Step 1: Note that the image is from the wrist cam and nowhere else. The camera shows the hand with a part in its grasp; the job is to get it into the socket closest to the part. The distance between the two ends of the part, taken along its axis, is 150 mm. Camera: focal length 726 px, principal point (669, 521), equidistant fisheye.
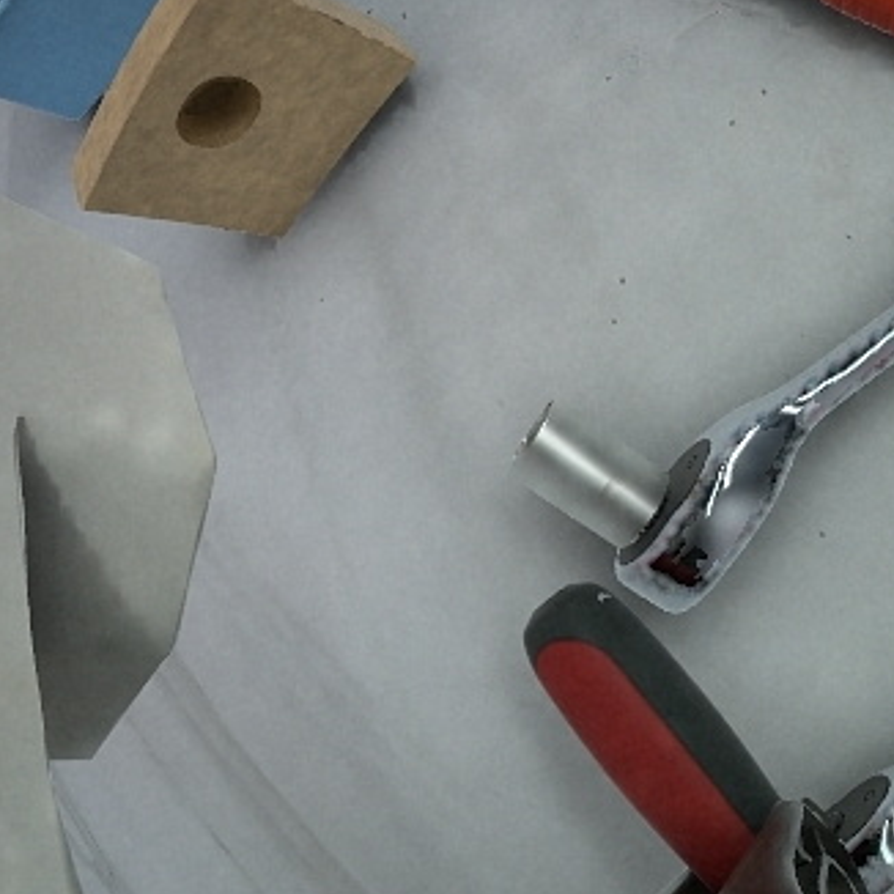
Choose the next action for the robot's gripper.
Move the part 6.8 mm left. Then push it straight in.
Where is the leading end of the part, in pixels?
(551, 598)
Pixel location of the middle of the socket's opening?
(219, 112)
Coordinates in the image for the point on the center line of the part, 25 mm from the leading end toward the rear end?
(649, 730)
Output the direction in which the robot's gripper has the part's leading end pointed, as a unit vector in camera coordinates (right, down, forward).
[-0.59, -0.80, 0.08]
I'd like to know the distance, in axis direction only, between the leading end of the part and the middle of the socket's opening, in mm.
130.6
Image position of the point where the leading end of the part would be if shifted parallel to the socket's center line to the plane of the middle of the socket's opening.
(245, 96)
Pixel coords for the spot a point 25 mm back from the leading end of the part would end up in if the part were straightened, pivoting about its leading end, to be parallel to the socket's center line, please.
(646, 732)
